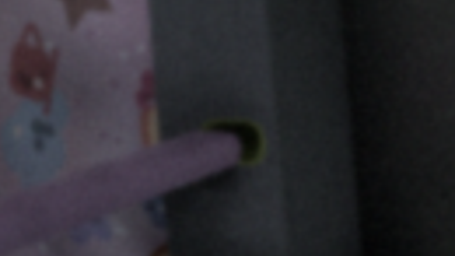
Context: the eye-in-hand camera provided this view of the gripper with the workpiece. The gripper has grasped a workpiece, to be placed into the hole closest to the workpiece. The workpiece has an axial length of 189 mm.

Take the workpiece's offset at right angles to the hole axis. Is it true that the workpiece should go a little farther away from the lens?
No
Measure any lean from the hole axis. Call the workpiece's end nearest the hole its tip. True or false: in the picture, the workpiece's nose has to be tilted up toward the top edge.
False
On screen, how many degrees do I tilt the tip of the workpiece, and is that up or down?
2°, down
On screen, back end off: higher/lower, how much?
Lower, 2°
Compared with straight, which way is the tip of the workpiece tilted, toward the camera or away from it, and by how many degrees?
Toward the camera, 2°
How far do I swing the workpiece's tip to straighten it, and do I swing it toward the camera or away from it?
2°, away from the camera
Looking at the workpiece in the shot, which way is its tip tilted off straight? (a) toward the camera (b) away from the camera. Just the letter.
a
